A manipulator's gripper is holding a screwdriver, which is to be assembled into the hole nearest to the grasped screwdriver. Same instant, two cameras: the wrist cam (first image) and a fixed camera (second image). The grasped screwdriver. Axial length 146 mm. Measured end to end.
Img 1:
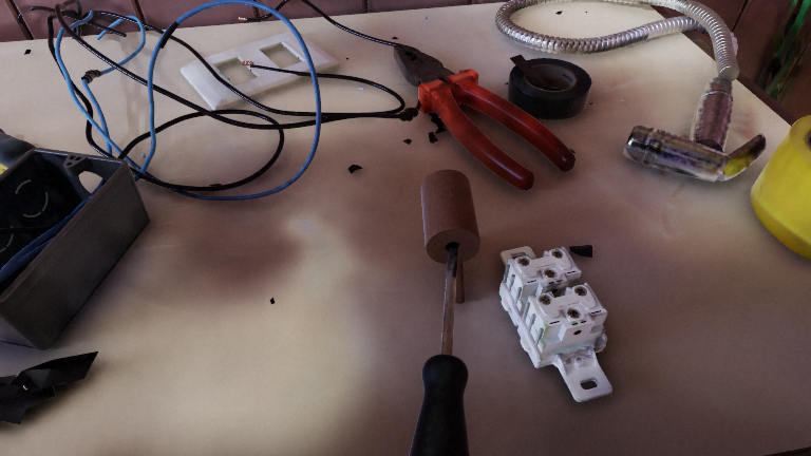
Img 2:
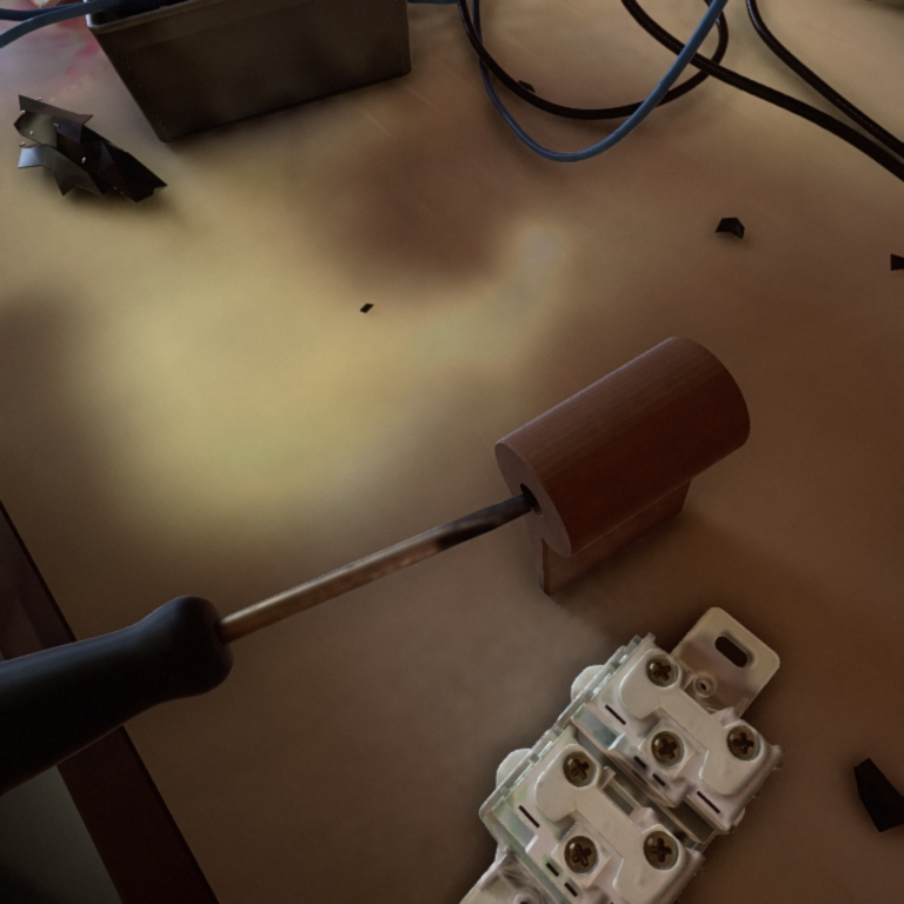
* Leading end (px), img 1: (453, 248)
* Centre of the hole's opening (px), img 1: (453, 247)
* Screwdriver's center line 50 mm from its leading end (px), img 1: (447, 334)
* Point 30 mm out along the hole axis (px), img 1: (459, 297)
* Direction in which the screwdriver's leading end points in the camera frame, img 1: [0.11, -0.69, 0.71]
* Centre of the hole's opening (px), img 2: (531, 500)
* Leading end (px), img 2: (527, 502)
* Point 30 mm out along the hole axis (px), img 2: (401, 581)
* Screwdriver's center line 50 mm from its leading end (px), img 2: (287, 604)
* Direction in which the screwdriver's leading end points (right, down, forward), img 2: [0.92, -0.37, 0.14]
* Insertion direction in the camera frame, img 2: [0.85, -0.50, 0.17]
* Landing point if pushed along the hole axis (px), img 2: (531, 499)
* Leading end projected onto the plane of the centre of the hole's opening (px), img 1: (453, 246)
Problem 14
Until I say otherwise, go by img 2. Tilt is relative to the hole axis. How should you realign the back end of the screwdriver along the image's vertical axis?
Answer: Tilt it down
